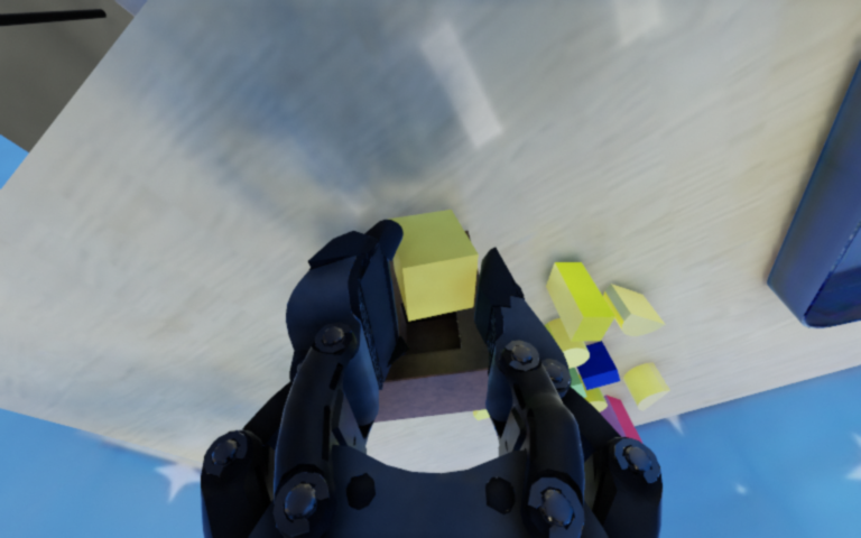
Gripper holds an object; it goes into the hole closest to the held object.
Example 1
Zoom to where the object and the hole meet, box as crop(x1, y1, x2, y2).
crop(360, 210, 560, 410)
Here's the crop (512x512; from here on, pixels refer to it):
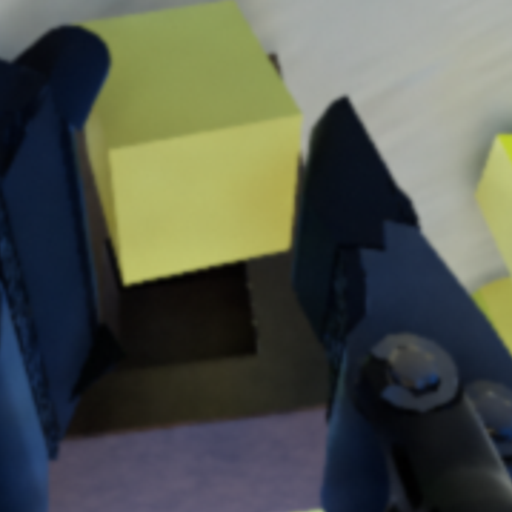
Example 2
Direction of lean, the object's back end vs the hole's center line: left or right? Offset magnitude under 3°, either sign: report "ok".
Right
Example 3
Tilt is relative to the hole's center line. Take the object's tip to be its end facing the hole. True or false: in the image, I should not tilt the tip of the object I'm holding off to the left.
True
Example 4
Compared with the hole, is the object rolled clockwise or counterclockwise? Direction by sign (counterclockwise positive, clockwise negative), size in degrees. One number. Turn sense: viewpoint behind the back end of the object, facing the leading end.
12
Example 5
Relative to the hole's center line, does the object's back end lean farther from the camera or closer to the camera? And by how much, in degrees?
2° closer
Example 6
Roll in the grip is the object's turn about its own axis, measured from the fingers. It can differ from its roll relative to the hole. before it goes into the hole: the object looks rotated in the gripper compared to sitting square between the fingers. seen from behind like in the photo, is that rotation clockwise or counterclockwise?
counterclockwise
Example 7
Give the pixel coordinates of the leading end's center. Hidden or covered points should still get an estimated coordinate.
[182, 198]
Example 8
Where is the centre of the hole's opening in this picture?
[175, 292]
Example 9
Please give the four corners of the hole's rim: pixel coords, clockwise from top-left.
[103, 239], [239, 221], [259, 354], [100, 374]
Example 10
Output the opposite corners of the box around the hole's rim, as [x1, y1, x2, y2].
[100, 221, 259, 374]
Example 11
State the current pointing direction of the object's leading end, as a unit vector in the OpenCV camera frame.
[0.02, 0.74, 0.67]
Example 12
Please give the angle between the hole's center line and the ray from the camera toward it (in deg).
40
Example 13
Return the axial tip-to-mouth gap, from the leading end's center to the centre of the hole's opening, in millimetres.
24.2
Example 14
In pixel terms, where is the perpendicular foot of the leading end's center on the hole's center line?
[155, 203]
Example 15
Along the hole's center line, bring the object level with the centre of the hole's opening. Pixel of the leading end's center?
[199, 288]
